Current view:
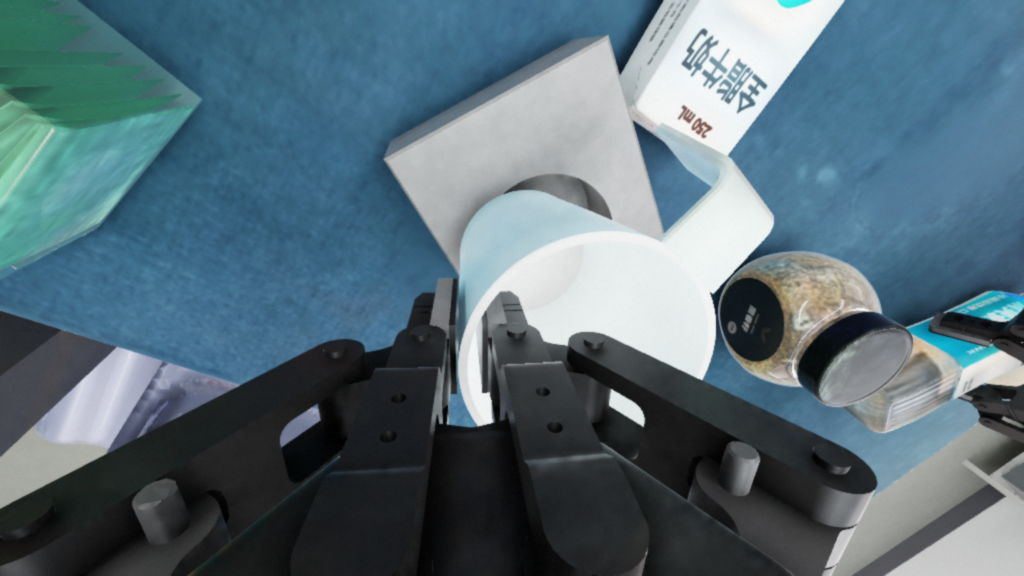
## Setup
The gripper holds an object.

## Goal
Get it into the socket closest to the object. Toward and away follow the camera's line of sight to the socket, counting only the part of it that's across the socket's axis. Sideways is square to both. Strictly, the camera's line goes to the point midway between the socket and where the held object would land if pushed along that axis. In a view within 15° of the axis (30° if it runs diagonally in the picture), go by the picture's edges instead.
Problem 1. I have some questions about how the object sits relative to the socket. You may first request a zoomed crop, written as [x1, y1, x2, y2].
[390, 110, 700, 420]
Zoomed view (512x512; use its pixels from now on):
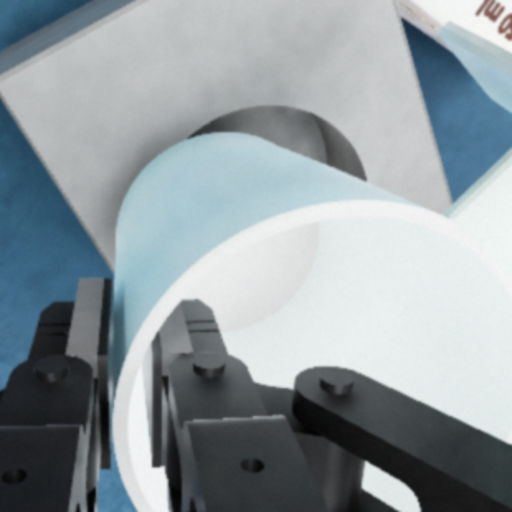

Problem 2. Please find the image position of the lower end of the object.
x=221, y=238

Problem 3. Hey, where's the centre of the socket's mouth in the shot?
x=260, y=220

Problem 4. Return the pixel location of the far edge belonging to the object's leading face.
x=270, y=317

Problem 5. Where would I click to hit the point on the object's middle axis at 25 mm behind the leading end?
x=239, y=266

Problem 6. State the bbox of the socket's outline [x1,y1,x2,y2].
[146, 105, 368, 318]

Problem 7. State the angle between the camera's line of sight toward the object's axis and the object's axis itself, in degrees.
21.5

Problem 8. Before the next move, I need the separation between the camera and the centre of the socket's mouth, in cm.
22.1 cm

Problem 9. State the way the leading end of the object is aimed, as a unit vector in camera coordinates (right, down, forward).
[-0.17, -0.38, 0.91]

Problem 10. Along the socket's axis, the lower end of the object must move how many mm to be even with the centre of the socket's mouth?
6 mm

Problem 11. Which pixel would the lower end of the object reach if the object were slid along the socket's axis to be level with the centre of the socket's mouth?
x=217, y=230

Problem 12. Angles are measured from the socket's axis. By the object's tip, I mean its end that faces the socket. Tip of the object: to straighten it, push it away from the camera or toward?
Toward

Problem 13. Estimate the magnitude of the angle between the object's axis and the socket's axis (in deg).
6.4
